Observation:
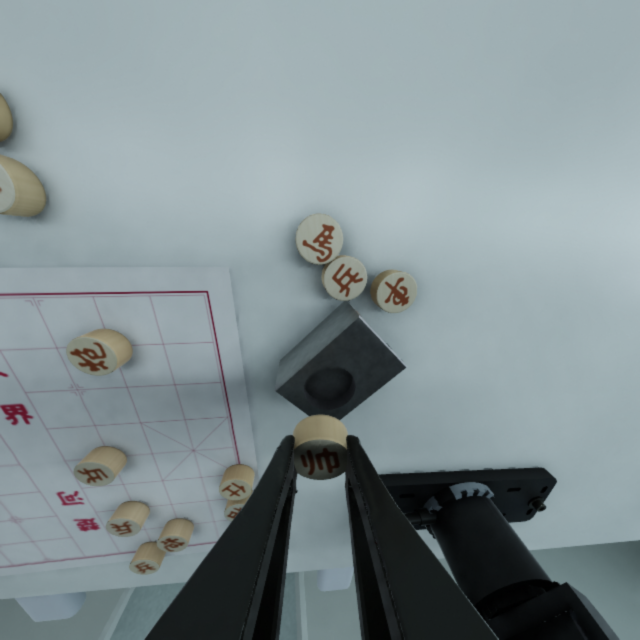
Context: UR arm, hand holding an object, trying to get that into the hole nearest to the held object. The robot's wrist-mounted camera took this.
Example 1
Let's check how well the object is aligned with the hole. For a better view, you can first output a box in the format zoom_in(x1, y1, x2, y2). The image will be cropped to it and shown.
zoom_in(230, 330, 380, 480)
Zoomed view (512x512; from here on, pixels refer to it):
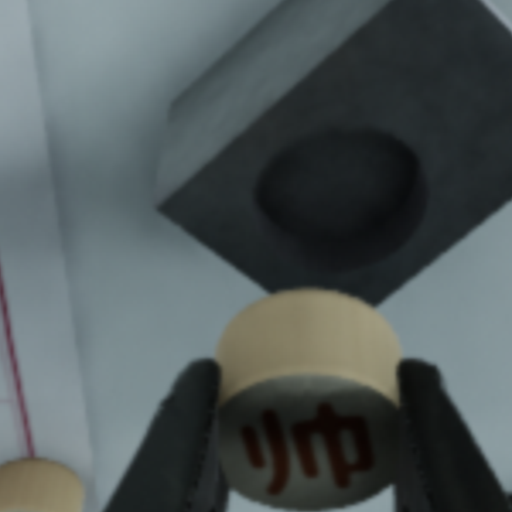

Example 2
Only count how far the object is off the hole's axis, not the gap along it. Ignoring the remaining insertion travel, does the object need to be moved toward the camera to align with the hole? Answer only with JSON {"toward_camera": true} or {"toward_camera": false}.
{"toward_camera": true}

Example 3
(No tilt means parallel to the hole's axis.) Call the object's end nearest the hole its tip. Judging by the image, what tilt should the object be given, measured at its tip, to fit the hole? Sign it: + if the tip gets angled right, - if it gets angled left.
-5°

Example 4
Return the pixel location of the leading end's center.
(308, 354)

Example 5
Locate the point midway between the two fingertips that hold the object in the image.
(308, 396)

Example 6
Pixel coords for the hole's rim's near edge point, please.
(330, 126)

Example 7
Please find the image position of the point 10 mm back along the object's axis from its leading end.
(308, 427)

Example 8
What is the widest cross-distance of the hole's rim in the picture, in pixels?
178 px

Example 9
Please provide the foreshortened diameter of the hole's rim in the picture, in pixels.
145 px

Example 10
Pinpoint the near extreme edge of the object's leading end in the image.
(295, 284)

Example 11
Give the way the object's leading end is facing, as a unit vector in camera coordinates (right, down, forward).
[0.00, -0.38, 0.92]

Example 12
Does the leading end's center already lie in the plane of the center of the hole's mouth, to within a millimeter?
No

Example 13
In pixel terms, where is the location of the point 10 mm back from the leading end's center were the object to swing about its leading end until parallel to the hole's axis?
(316, 425)

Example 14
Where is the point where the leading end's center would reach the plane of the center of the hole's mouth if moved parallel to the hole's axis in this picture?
(295, 230)

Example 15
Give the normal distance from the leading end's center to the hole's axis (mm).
9.2 mm
